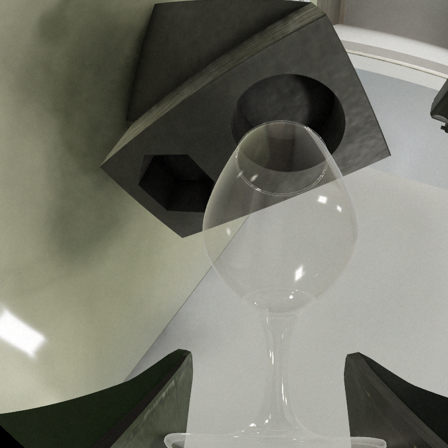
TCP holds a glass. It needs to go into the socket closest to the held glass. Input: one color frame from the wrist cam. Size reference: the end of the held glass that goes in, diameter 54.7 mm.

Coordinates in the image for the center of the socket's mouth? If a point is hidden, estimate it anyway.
[288, 128]
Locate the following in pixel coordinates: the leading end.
[281, 161]
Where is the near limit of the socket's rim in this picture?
[288, 73]
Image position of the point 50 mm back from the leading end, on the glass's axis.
[280, 248]
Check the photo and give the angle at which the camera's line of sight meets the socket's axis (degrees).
32 deg
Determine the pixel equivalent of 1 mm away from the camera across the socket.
1.8
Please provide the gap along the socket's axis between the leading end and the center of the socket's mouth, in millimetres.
9 mm
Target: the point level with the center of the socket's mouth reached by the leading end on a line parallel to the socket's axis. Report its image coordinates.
[281, 150]
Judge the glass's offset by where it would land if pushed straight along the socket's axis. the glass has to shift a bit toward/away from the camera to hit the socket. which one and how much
toward, 13 mm
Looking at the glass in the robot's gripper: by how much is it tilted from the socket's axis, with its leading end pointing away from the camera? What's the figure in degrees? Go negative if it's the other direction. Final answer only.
2
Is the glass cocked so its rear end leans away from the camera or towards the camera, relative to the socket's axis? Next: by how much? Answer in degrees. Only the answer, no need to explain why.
towards, 2 deg
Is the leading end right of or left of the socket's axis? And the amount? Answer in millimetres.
left, 3 mm
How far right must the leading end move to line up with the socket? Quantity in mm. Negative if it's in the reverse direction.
3
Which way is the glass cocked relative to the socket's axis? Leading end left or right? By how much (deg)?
0 deg
